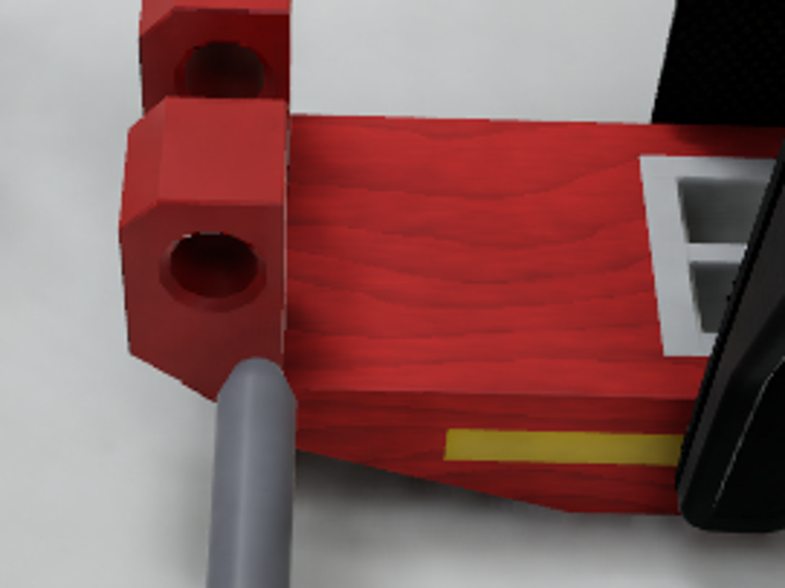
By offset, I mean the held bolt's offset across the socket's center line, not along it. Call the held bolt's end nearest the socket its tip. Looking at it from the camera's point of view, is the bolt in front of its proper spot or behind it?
behind
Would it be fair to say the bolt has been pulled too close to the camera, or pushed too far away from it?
pushed
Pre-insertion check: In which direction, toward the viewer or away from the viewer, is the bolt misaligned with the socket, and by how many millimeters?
Away from the viewer, 7 mm
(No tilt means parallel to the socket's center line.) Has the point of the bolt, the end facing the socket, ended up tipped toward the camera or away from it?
Toward the camera
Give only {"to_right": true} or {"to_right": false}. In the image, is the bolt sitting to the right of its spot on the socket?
{"to_right": true}
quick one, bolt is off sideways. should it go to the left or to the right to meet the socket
to the left
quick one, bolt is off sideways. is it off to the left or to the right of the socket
to the right
